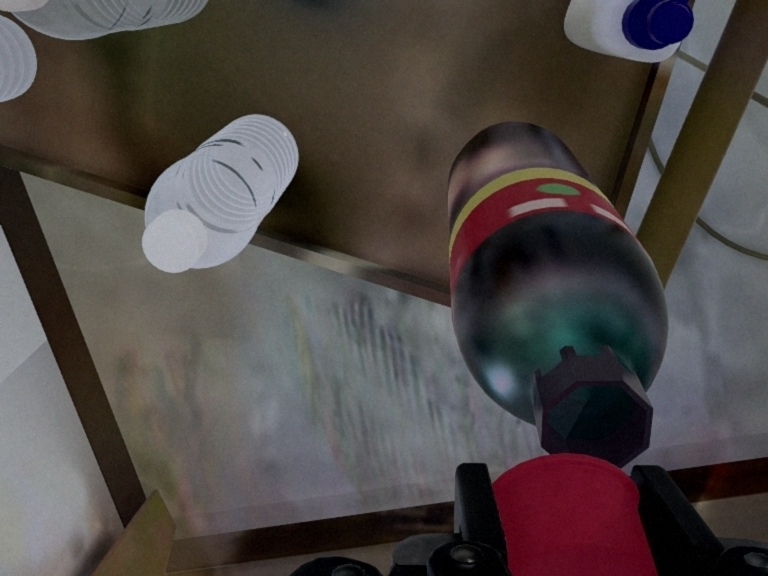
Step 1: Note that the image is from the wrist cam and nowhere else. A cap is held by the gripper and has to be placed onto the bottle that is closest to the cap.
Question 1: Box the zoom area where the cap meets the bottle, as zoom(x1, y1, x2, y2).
zoom(350, 256, 670, 576)
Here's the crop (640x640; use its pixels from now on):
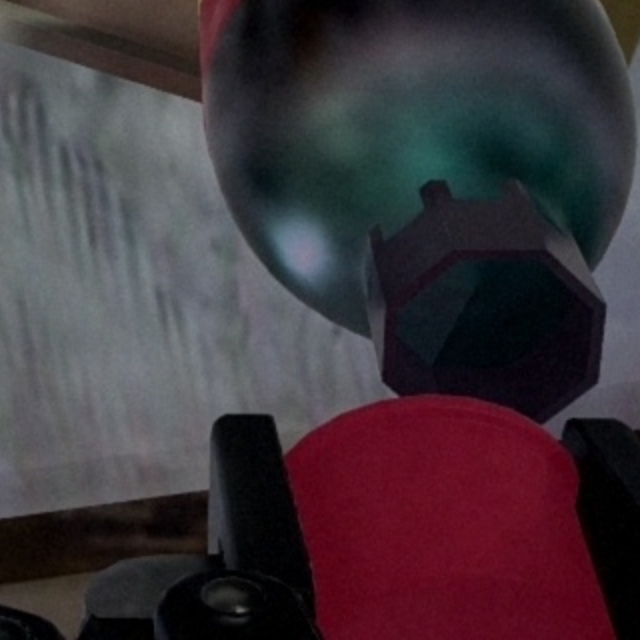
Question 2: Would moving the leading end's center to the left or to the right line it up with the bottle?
Right
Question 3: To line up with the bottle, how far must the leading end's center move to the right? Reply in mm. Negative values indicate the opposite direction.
12.4
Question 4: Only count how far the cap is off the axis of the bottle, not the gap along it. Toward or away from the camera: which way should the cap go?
Toward the camera
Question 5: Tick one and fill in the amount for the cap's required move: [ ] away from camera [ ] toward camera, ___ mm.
Toward camera, 4.2 mm
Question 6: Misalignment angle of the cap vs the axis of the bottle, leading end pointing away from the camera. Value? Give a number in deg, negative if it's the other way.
-8.9
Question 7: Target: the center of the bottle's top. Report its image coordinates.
(491, 344)
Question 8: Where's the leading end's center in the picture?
(419, 511)
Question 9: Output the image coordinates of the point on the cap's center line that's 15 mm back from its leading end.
(443, 632)
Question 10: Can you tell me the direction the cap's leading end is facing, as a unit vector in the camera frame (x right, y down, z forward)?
[0.04, -0.51, 0.86]
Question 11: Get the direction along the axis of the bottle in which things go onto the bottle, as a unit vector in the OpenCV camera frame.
[0.06, -0.37, 0.93]
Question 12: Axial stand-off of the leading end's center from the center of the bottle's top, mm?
19.5 mm
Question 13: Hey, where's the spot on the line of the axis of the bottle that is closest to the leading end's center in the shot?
(530, 449)
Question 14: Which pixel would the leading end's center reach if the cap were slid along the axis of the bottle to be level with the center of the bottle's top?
(392, 402)
